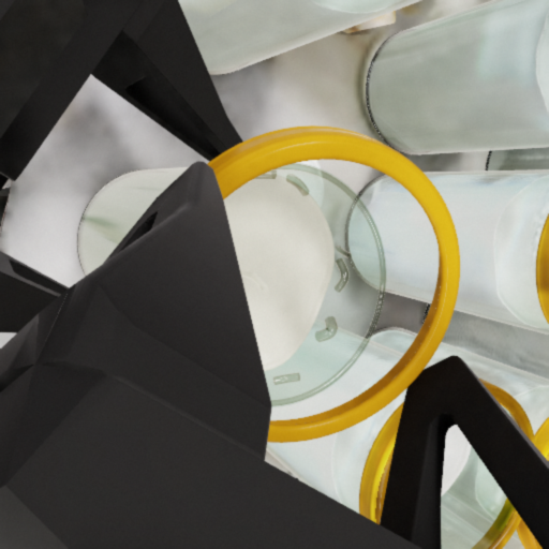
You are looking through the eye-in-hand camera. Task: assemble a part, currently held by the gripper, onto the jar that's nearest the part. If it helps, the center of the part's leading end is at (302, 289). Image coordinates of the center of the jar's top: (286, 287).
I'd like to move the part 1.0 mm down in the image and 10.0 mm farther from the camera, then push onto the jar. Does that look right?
Not yet. Swing the part's rear end 14.9 deg up in the image and 3.8 deg farther from the camera, pivoting on its leading end. Then make that move, and push it straight on.
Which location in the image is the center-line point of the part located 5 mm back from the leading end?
(309, 297)
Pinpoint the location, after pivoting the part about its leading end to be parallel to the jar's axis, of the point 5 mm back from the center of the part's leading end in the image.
(312, 292)
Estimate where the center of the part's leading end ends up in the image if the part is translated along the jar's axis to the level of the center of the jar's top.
(257, 274)
